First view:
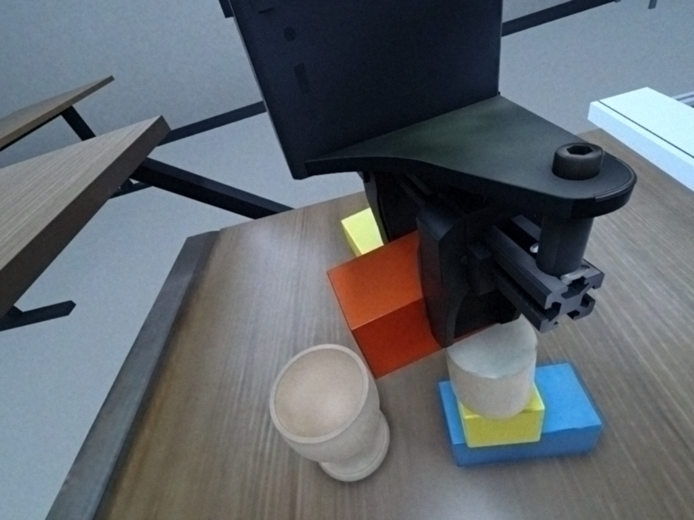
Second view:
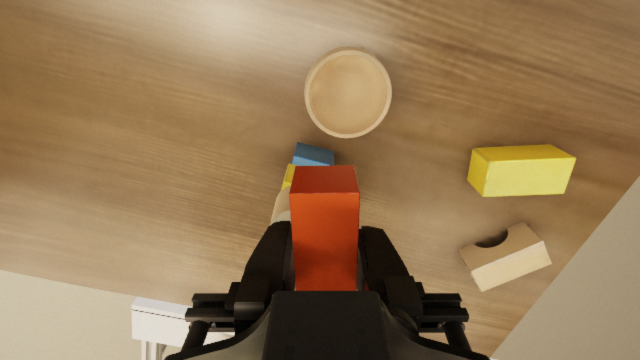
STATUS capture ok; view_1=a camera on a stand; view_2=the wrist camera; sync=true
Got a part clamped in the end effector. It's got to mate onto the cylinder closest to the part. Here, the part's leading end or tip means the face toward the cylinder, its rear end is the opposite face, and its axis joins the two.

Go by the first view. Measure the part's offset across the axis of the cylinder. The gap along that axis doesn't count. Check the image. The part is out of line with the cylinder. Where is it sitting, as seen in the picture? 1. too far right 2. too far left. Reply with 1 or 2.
2

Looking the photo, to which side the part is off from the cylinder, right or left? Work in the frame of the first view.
Left

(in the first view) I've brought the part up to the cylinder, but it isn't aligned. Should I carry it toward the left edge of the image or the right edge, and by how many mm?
The right edge, 16.7 mm

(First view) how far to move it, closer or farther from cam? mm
closer, 10.6 mm
